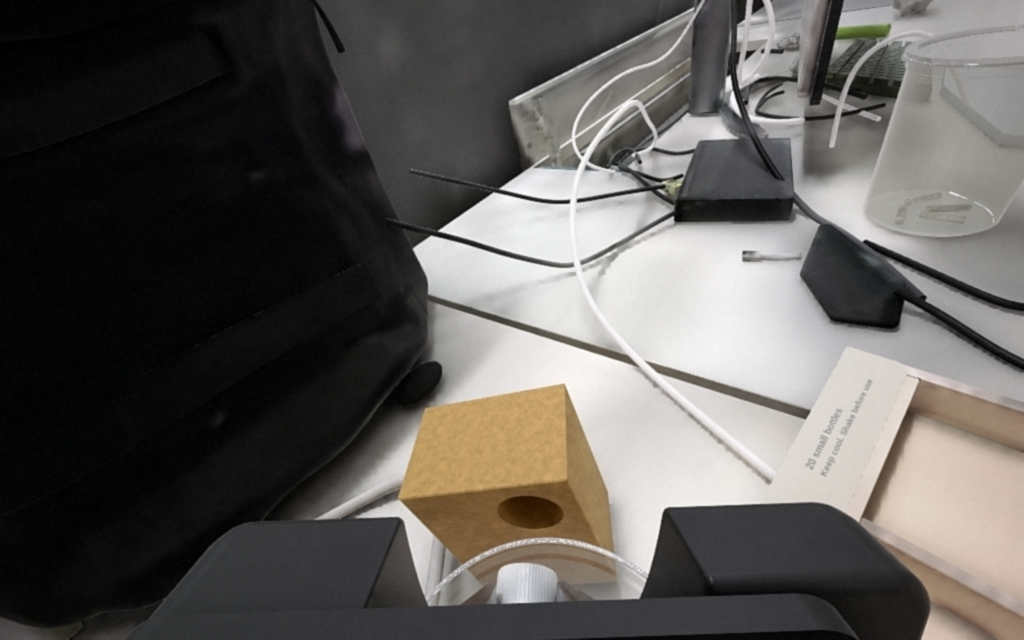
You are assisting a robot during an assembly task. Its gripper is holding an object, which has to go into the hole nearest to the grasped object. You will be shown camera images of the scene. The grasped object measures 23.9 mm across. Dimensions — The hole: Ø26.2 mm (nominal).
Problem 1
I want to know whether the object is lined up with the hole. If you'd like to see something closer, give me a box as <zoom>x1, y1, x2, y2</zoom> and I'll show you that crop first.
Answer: <zoom>430, 480, 580, 630</zoom>
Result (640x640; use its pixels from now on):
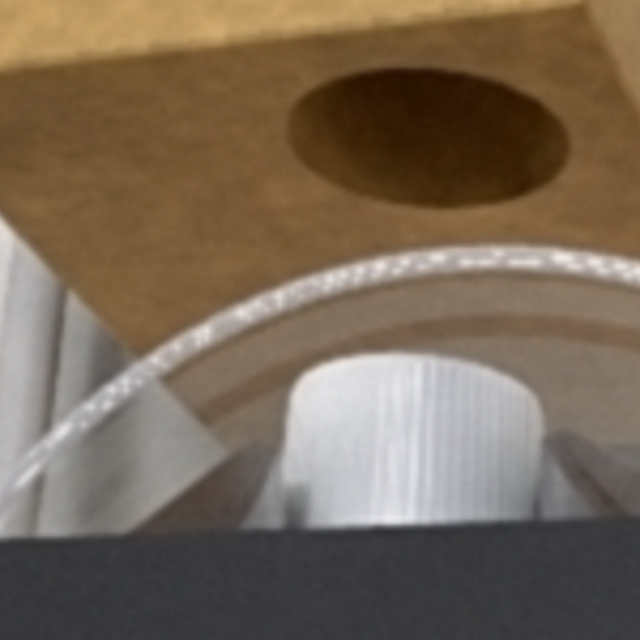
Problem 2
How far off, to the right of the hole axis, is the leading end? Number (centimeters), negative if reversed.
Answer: 0.0
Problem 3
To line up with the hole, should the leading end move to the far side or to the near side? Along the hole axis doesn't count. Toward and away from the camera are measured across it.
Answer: Near side
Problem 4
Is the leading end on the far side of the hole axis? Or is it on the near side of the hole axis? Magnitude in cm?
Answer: 0.2 cm to the far side
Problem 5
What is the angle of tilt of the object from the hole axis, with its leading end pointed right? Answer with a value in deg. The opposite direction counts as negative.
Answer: -0.4
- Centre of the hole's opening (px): [427, 141]
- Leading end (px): [416, 400]
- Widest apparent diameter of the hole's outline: 286 px
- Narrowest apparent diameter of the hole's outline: 139 px
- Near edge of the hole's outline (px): [430, 68]
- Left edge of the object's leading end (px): [290, 390]
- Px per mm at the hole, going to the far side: 5.3
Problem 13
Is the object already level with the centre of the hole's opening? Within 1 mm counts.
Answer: No
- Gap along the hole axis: 2.1 cm
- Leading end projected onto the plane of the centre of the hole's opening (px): [427, 151]
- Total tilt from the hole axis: 0.6°
